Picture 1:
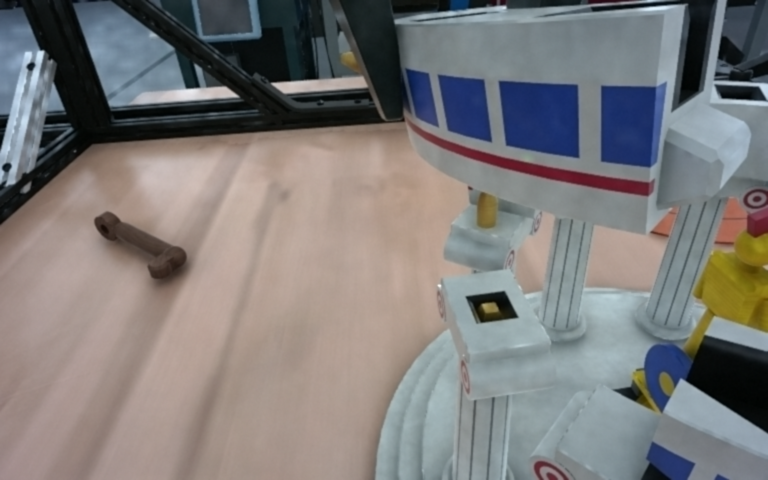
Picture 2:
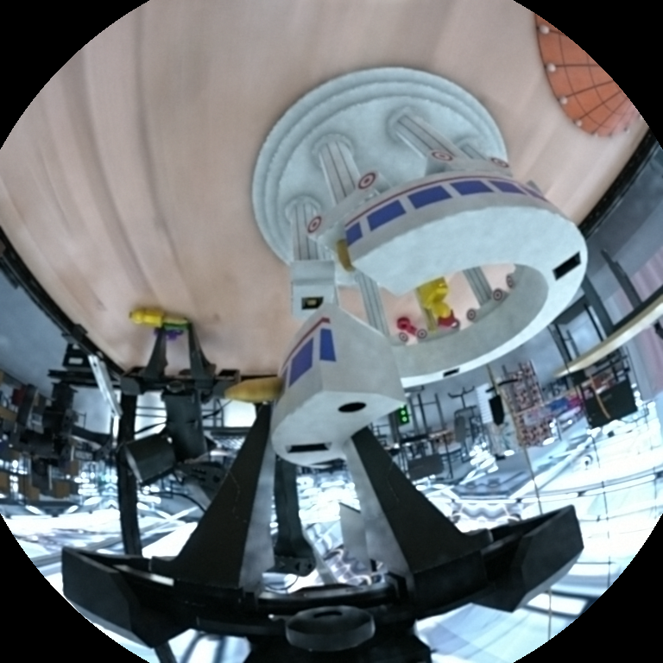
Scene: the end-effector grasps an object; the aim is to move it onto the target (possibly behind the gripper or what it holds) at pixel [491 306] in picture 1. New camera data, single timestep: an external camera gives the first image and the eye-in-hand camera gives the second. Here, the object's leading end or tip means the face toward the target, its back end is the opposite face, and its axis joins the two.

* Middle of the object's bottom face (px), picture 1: [498, 143]
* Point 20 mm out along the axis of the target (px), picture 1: [495, 248]
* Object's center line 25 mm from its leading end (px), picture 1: [497, 27]
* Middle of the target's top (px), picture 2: [312, 303]
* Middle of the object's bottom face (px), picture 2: [321, 388]
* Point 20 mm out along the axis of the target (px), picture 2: [315, 335]
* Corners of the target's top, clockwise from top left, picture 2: [290, 285], [335, 283], [330, 318], [292, 320]
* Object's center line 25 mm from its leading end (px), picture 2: [327, 440]
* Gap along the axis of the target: 48.6 mm
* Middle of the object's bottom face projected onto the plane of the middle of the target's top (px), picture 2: [311, 301]
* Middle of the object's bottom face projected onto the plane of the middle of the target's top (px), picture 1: [488, 302]

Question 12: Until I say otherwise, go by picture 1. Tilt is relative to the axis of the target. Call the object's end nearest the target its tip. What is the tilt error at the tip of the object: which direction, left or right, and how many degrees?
Right, 4.2°

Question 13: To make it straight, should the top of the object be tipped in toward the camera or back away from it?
It should be tipped 8.3 degrees in toward the camera.

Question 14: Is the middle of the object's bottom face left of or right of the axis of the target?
Left

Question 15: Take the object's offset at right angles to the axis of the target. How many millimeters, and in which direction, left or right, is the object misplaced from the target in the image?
1.0 mm, left

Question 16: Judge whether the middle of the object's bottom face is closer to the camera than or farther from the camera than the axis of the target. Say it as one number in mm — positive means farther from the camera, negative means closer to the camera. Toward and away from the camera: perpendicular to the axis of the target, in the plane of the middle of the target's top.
1.7

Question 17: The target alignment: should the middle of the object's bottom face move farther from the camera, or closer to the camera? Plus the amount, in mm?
Closer, 1.7 mm
